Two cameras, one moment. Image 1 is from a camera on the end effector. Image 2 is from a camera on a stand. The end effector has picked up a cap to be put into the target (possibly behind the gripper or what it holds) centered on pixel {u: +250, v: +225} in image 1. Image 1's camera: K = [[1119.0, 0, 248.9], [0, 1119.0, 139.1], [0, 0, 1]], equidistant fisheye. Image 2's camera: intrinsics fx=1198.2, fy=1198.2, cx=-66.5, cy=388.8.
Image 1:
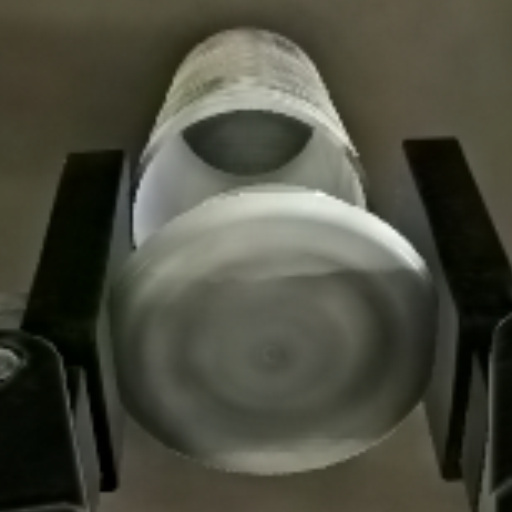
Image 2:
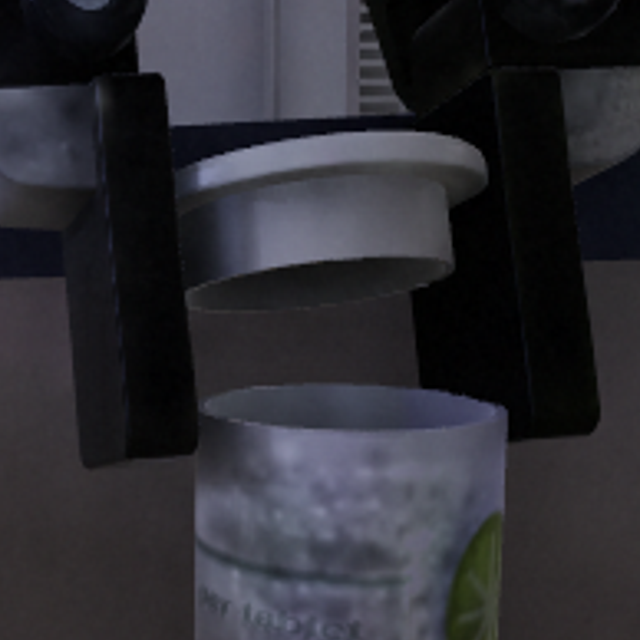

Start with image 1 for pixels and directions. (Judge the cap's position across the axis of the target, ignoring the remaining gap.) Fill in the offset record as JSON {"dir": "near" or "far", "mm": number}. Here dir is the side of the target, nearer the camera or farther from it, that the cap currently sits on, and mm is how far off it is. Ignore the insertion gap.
{"dir": "far", "mm": 4.4}
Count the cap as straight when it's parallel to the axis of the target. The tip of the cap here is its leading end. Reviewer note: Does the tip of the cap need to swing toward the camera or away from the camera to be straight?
The tip needs to swing 15° away from the camera.
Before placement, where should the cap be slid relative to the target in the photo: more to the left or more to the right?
It should be slid more to the left.
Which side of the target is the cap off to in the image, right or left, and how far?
Right, 1.8 mm
